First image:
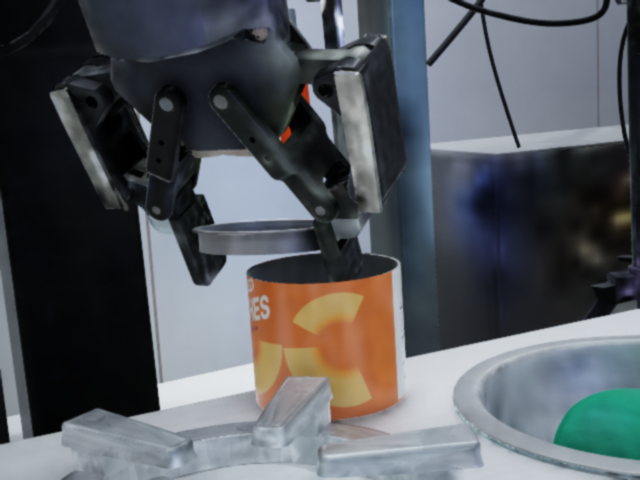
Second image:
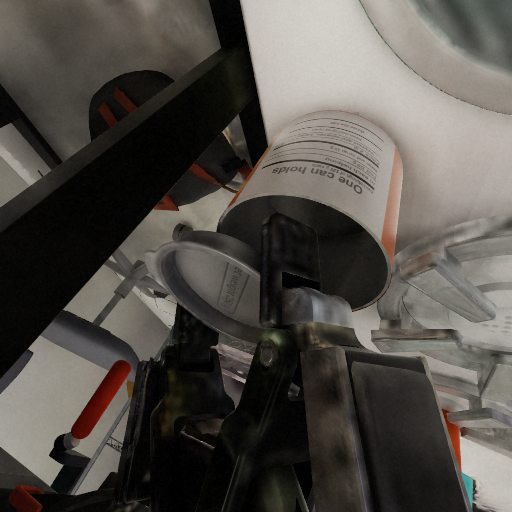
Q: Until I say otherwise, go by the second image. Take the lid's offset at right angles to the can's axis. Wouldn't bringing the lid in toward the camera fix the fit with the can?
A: Yes
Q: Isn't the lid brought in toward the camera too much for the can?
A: No
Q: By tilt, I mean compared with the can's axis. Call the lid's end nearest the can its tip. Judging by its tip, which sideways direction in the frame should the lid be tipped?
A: Left
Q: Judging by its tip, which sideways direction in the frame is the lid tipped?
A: Right
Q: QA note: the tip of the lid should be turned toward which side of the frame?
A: Left
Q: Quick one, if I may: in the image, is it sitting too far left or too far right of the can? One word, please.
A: left
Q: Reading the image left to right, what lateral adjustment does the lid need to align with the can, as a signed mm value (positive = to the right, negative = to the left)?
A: +18.7 mm
